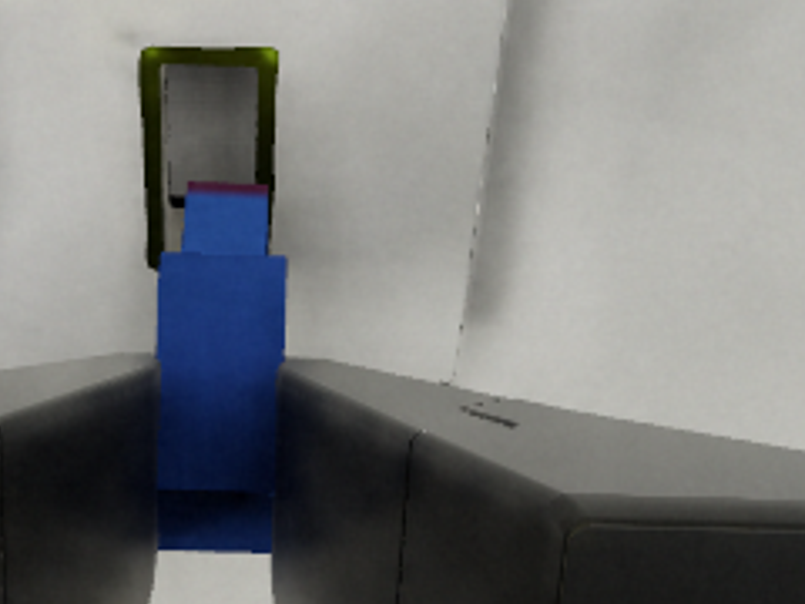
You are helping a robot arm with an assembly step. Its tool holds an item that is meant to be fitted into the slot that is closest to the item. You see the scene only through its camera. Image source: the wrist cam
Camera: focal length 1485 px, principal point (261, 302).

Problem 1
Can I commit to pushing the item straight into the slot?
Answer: Not yet. Swing the item's rear end 15° closer to the camera, pivoting on its leading end. Move the item 2 mm left and 4 mm closer to the camera. Then slide it straight in.
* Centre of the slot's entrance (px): (208, 167)
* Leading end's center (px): (225, 254)
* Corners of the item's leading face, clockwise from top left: (187, 180), (268, 184), (259, 319), (186, 316)
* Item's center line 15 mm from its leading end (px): (218, 397)
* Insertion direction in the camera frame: [0.01, -0.62, 0.79]
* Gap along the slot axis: 7 mm
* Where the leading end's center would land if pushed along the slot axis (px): (227, 206)
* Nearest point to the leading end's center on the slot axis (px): (205, 214)
